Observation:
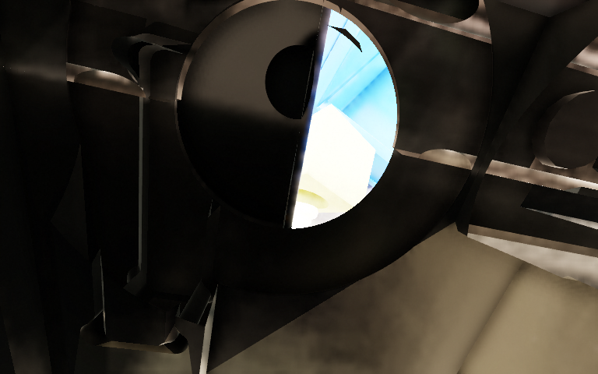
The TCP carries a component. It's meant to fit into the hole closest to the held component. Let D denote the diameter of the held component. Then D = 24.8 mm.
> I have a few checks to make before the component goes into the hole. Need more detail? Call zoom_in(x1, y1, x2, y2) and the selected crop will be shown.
zoom_in(260, 150, 360, 250)
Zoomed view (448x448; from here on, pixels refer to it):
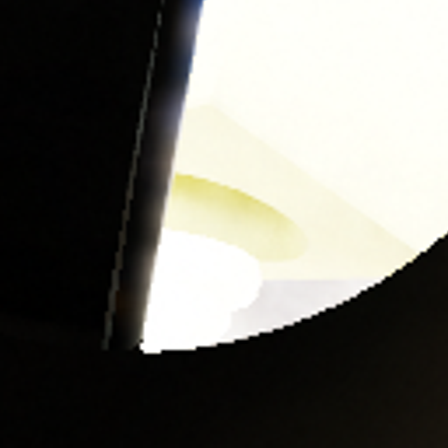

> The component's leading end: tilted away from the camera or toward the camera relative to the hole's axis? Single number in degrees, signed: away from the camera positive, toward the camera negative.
-2

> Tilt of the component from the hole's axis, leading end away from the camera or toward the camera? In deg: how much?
toward, 2°

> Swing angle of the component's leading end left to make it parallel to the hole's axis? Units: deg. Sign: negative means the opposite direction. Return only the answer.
-10
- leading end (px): [169, 253]
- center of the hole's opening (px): [210, 219]
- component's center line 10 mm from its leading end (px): [157, 328]
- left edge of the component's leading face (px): [78, 238]
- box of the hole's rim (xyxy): [114, 170, 308, 261]
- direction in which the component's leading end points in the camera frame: [0.15, -0.93, 0.33]
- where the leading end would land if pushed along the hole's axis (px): [184, 211]
